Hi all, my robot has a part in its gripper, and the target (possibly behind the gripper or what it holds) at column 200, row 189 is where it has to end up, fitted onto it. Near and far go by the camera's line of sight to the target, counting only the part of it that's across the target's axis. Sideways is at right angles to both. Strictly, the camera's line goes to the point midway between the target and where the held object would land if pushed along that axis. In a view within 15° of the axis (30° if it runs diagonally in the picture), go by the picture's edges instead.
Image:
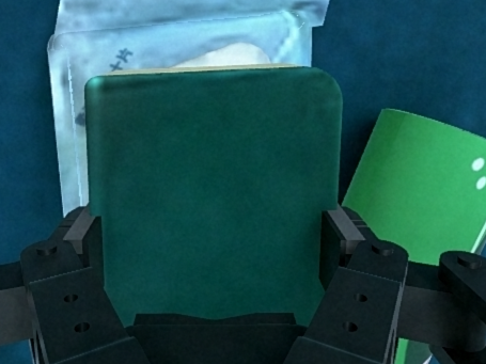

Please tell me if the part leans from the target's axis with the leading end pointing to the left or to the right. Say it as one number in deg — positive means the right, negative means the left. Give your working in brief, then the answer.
Leading end at [208, 204]
30 mm back along its center line: [213, 237]
If it were straight, that would be at [225, 235]
The difference has a component of 11.6 px to the left
At about 3.17 px/mm, that's 11.6 / 3.17 = 3.7 mm
Its rear end leans asin(3.7 / 30) = 7° that way, so its leading end points to the right
Answer: 7
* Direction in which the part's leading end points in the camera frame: [-0.07, -0.17, 0.98]
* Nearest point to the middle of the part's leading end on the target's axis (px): [208, 203]
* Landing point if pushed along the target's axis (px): [201, 190]
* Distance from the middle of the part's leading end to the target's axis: 0.4 mm
